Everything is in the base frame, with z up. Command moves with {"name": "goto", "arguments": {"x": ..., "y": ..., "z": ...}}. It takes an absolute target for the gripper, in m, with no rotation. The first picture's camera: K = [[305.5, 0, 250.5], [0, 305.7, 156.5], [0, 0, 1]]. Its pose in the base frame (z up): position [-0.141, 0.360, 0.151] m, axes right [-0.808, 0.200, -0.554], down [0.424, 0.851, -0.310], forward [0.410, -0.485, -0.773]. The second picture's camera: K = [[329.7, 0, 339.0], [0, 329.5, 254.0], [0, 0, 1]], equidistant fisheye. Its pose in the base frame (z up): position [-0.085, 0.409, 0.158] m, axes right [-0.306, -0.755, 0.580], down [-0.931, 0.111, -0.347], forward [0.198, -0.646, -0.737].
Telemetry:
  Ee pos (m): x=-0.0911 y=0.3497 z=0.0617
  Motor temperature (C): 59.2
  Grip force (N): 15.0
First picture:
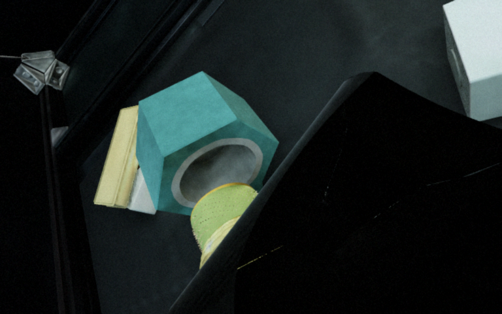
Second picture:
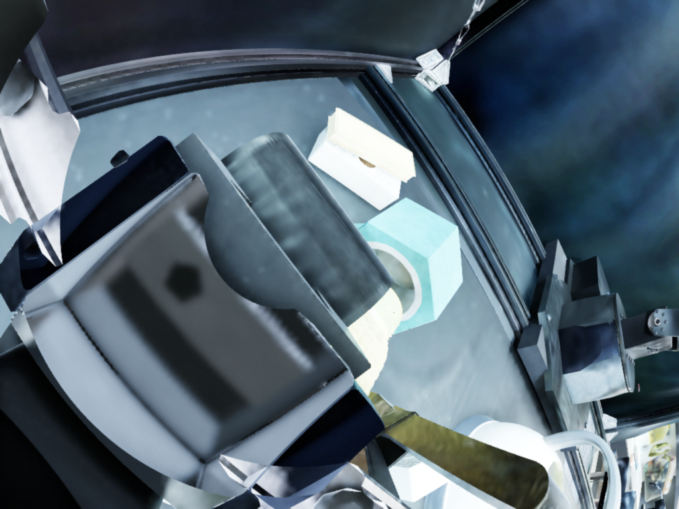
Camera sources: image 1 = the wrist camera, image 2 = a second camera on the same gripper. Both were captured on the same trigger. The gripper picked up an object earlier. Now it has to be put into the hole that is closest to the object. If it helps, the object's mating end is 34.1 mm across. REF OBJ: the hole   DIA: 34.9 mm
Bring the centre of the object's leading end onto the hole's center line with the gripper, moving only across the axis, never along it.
{"name": "goto", "arguments": {"x": -0.0903, "y": 0.3500, "z": 0.0495}}

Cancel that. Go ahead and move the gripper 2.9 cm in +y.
{"name": "goto", "arguments": {"x": -0.0911, "y": 0.3787, "z": 0.0617}}
